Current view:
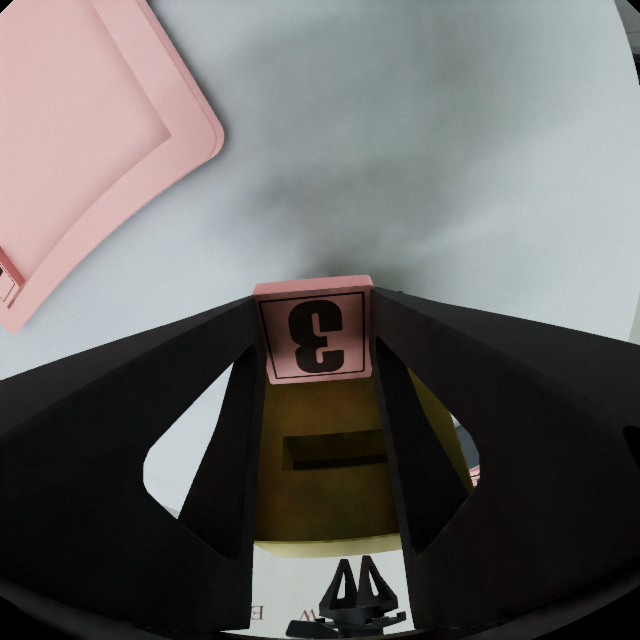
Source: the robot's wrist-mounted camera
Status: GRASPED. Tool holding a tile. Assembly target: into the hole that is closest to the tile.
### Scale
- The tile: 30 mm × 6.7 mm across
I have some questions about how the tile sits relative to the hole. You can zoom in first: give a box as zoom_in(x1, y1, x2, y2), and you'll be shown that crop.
zoom_in(170, 190, 500, 520)
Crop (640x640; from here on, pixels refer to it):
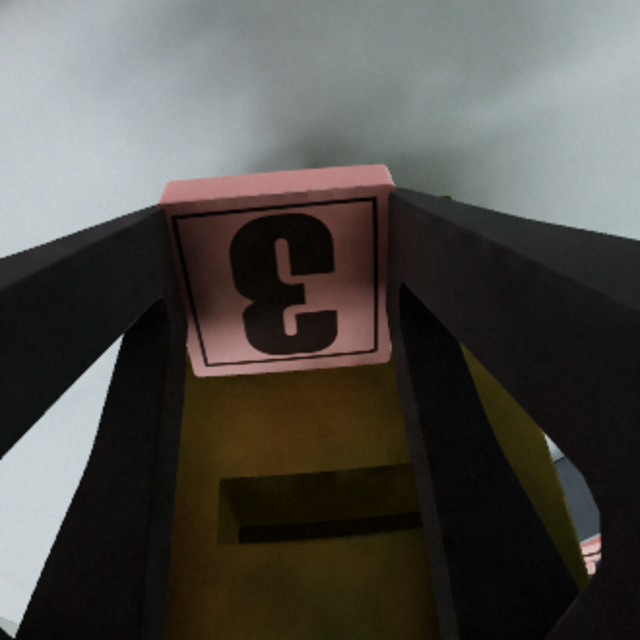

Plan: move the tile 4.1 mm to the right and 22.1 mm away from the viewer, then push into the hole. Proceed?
Not yet. That move goes the wrong way. Swing the tile's rear end 6° toward the viewer, pivoting on its leading end. Shift the tile 4.1 mm to the right and 22.1 mm toward the viewer. Then guide it straight in.

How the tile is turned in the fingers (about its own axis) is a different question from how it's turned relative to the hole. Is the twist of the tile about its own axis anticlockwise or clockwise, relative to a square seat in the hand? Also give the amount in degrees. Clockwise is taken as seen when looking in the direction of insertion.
Anticlockwise, 1°

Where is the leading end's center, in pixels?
(291, 356)

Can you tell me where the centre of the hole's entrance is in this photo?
(336, 503)

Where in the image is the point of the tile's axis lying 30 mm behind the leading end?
(275, 182)

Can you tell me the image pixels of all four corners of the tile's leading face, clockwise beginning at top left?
(198, 348), (383, 334), (390, 363), (194, 377)

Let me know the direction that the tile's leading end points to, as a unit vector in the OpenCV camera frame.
[0.07, 0.84, 0.54]

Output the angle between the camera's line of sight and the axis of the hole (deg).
26°

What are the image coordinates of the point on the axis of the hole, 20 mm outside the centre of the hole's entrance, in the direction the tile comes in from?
(331, 427)

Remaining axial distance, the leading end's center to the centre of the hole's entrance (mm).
8.0 mm

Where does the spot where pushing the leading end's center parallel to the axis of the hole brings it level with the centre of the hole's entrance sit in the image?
(296, 387)
